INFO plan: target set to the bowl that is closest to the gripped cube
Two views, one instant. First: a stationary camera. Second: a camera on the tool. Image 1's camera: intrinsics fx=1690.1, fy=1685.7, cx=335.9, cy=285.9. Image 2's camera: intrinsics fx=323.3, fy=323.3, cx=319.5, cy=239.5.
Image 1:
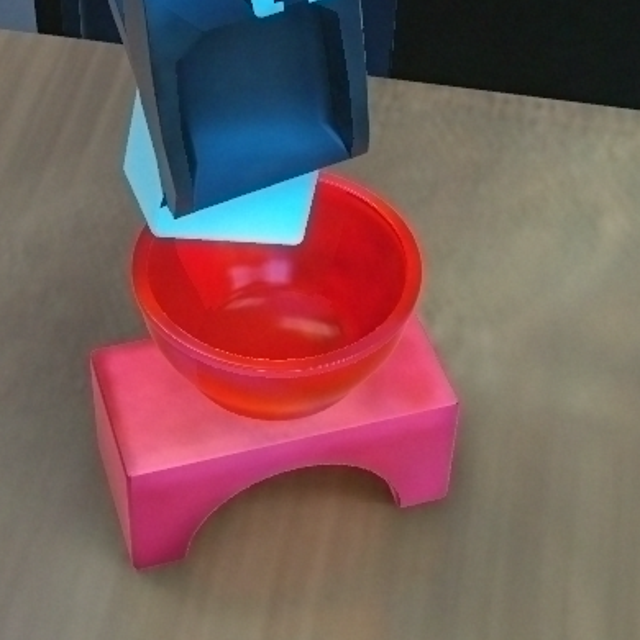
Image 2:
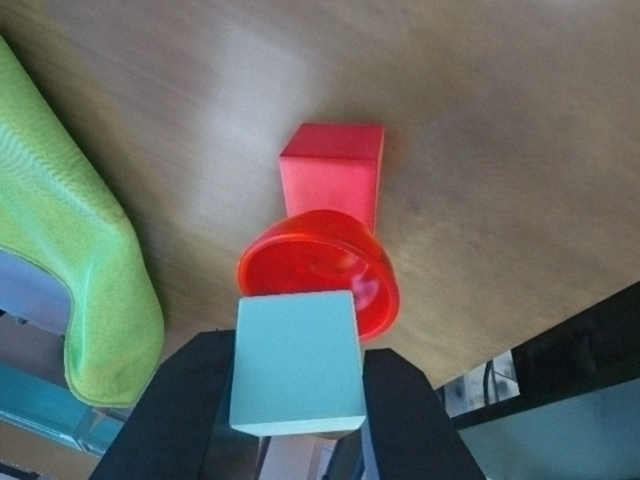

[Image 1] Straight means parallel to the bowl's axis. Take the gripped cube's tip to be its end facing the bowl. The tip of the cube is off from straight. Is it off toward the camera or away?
toward

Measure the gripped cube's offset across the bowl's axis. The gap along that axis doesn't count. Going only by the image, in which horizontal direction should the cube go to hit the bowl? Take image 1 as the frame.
Rightward

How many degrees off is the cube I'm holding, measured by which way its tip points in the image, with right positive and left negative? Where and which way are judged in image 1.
-11°

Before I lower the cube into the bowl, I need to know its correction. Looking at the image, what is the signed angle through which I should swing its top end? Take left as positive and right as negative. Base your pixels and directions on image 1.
11°

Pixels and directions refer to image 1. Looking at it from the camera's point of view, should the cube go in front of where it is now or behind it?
behind
